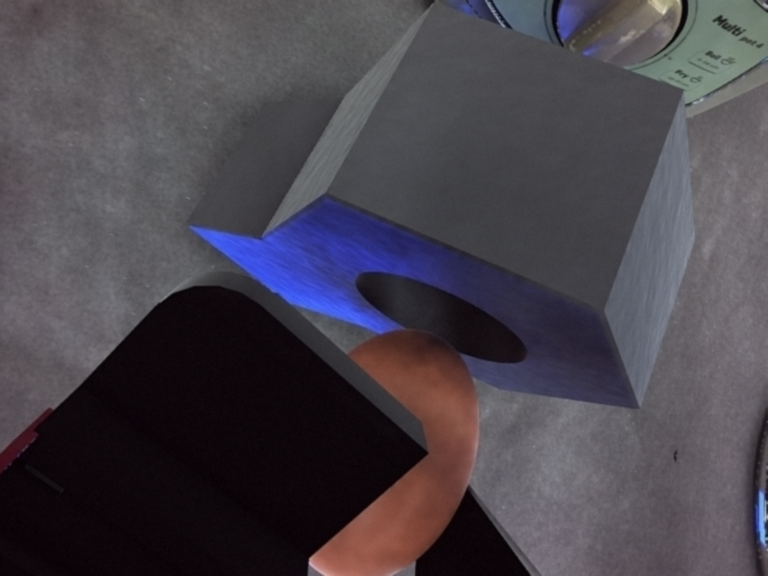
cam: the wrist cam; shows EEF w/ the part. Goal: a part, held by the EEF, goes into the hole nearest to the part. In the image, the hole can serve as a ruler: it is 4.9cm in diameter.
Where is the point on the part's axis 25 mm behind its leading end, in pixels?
[393, 424]
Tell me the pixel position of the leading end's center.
[433, 337]
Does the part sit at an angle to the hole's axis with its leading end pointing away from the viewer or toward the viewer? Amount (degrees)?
4 degrees away
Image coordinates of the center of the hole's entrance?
[437, 320]
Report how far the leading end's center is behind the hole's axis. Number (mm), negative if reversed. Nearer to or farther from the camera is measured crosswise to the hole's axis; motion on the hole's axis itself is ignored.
0
